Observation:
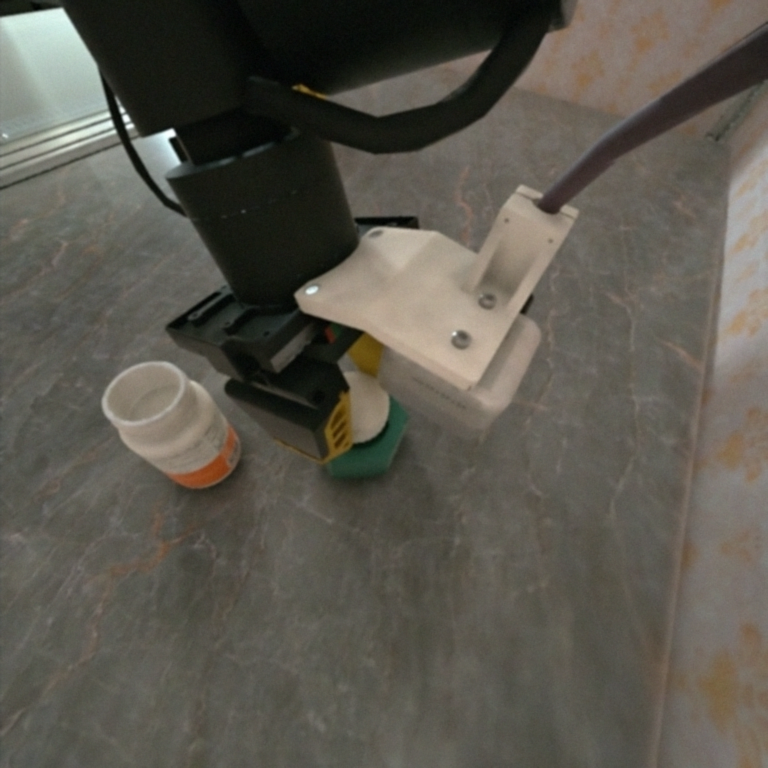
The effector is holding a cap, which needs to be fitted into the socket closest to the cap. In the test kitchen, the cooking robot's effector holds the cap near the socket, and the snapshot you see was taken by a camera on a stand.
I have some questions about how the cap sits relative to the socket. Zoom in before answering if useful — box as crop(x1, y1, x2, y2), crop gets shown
crop(260, 350, 410, 500)
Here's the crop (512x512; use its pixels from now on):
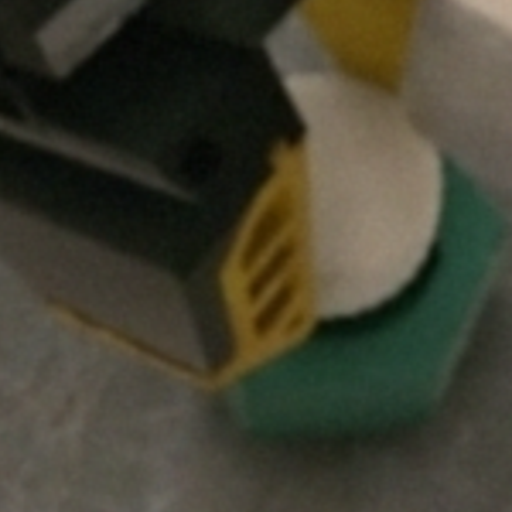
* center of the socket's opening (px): [330, 233]
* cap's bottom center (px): [321, 210]
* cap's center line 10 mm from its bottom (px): [322, 184]
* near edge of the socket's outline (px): [331, 339]
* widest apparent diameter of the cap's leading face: 228 px
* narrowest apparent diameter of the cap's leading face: 202 px
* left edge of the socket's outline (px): [215, 235]
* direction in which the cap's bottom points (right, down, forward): [-0.10, 0.52, 0.85]
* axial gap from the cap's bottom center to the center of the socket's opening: 7 mm
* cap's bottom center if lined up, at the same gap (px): [330, 215]
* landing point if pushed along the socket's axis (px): [321, 228]

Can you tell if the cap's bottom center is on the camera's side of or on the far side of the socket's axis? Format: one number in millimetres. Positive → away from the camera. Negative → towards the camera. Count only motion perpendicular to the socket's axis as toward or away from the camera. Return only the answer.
1

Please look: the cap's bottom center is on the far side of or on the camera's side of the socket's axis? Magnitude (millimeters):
far side, 1 mm

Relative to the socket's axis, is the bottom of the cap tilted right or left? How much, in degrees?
left, 2°

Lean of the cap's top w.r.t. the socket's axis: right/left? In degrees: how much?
right, 2°

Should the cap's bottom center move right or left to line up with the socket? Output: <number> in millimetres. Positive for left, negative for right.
-2

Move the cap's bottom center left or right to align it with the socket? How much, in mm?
right, 2 mm
